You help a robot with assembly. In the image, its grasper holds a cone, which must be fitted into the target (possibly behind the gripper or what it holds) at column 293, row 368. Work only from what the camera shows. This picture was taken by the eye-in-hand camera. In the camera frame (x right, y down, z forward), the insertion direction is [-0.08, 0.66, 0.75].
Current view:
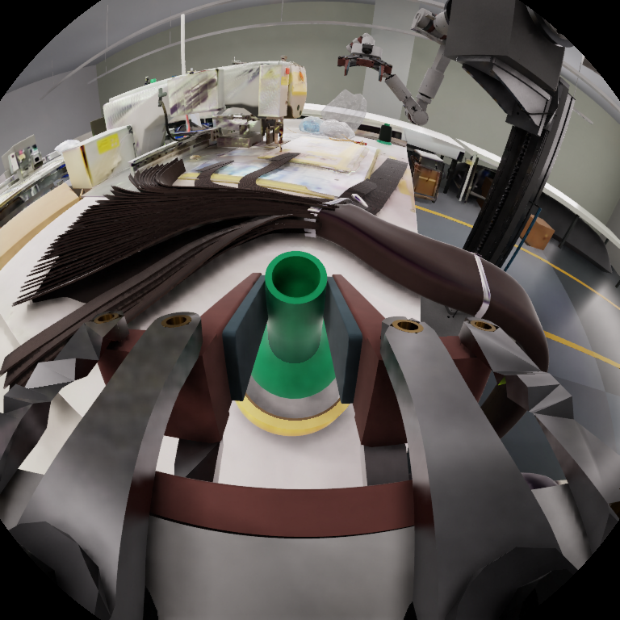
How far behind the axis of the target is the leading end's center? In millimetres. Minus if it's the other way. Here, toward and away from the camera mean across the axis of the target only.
6

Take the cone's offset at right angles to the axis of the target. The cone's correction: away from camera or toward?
Toward the camera.

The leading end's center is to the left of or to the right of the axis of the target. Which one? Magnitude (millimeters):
Left, 1 mm

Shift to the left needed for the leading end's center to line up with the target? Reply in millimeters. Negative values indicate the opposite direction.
-1

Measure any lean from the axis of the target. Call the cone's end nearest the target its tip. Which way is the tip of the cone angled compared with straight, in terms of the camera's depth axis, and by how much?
Away from the camera, 17°

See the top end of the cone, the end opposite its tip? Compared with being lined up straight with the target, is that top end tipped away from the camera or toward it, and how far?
Toward the camera, 17 degrees.

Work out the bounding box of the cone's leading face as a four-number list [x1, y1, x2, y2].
[244, 304, 342, 398]

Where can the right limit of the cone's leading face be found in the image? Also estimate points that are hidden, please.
[343, 351]

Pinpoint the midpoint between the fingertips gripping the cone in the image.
[296, 298]

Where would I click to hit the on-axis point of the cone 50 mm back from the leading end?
[295, 323]

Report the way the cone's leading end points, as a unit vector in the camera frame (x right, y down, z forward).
[-0.07, 0.41, 0.91]

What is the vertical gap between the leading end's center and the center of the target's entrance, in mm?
16 mm

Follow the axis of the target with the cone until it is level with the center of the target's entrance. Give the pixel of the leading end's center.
[293, 360]
